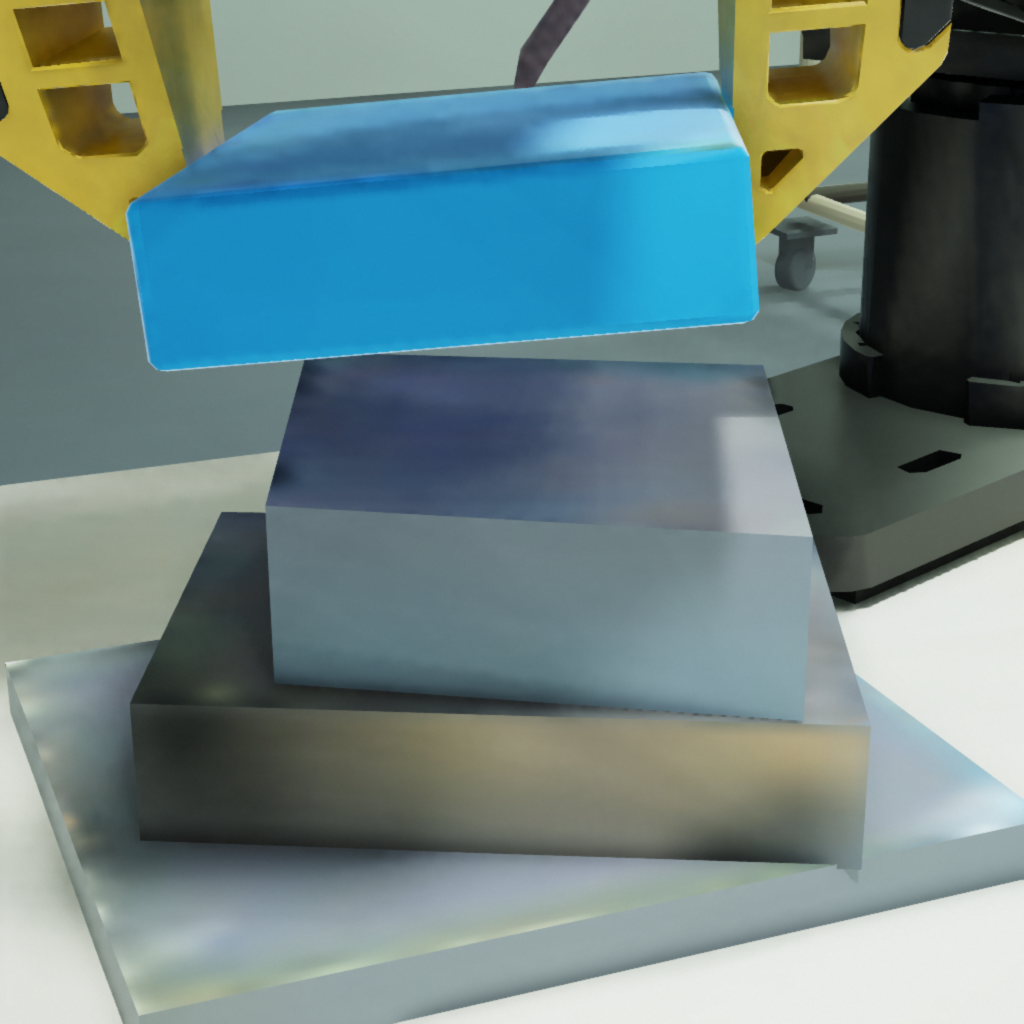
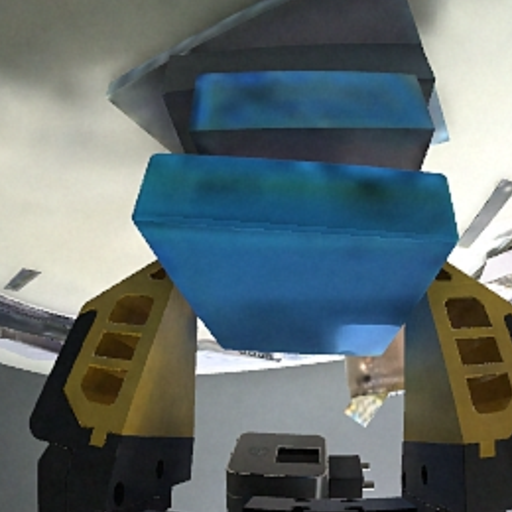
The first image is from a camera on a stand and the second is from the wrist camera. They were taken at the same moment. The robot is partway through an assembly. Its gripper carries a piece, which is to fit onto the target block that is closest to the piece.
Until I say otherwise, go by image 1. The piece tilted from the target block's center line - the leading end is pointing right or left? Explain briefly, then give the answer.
Leading end at (475, 270)
10 mm back along its center line: (467, 194)
If it were straight, that would be at (475, 194)
The difference has a component of 7.2 px left
At about 7.76 px/mm, that's 7.2 / 7.76 = 0.9 mm
Its tail end leans asin(0.9 / 10) = 5° that way, so its leading end points right
So: right
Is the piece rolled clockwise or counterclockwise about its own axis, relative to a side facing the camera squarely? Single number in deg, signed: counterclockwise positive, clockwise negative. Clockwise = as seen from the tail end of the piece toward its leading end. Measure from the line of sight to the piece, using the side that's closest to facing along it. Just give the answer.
-6
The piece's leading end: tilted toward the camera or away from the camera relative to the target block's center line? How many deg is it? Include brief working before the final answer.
If it were straight, the piece would be seen about 76° from end-on
It's seen about 80° from end-on
Its tail end leans 80 - 76 = 4° away from the camera, so its leading end points toward the camera
So: 4° toward
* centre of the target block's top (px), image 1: (527, 431)
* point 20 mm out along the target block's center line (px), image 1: (527, 286)
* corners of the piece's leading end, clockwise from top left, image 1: (128, 379), (283, 234), (723, 194), (761, 325)
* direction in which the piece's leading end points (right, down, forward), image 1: [0.10, 0.95, 0.28]
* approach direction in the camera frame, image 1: [0.01, 0.93, 0.36]
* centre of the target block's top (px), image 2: (316, 196)
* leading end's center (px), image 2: (300, 258)
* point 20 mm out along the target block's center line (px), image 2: (321, 250)
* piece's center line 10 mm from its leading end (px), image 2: (299, 287)
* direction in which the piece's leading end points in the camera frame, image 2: [0.05, -0.84, 0.54]
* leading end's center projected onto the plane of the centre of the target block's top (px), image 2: (297, 198)
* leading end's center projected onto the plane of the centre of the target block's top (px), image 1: (477, 432)
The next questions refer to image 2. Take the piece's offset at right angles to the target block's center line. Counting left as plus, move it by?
-6.7 mm
